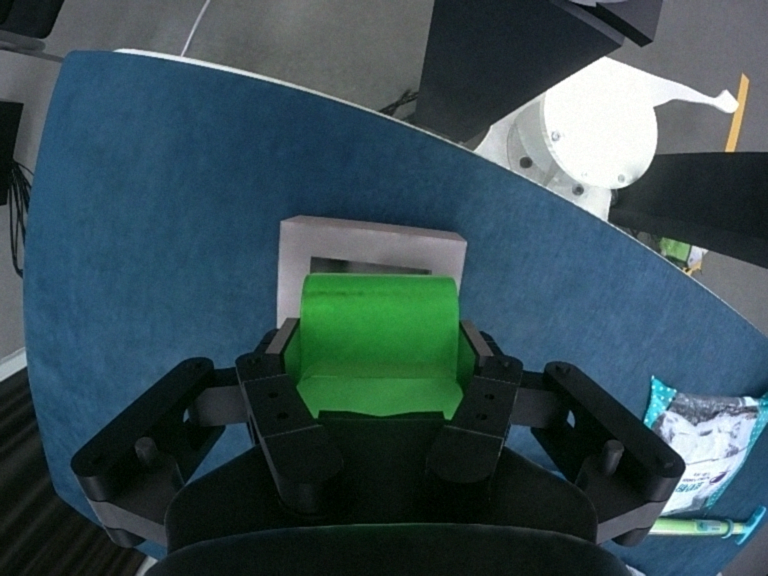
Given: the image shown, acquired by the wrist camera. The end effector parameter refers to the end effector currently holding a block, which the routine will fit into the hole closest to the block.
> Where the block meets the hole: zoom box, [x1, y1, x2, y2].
[280, 250, 520, 490]
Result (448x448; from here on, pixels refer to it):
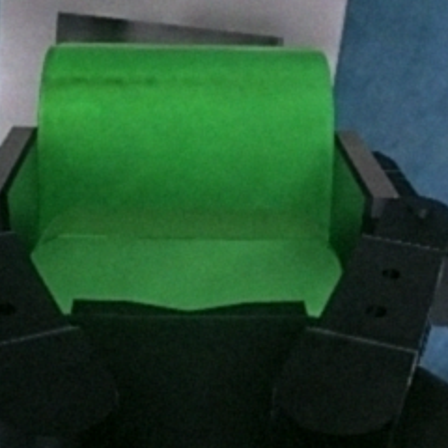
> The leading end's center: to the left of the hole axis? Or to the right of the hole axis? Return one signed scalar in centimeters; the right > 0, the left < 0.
0.9
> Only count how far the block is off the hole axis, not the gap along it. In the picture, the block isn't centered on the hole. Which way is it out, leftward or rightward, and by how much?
Rightward, 9 mm
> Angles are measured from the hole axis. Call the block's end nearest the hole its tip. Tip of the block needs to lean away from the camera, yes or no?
No
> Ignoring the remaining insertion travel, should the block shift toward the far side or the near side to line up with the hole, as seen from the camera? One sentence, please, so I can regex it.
It should shift toward the far side.
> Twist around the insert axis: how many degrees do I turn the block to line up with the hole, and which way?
5°, clockwise
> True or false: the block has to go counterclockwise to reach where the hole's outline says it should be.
False.
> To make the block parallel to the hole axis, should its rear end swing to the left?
Yes
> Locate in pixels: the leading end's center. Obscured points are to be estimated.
[183, 165]
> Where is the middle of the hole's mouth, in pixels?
[158, 131]
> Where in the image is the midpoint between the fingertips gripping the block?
[183, 171]
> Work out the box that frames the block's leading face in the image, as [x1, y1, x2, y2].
[63, 42, 307, 277]
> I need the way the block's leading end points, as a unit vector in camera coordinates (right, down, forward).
[-0.02, -0.08, 1.00]
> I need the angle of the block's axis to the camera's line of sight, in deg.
13
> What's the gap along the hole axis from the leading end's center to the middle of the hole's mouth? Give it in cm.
2.6 cm
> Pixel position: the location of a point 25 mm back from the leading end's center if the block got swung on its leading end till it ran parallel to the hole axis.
[176, 208]
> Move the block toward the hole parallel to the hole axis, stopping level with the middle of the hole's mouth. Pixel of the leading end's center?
[189, 129]
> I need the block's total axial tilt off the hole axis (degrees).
11
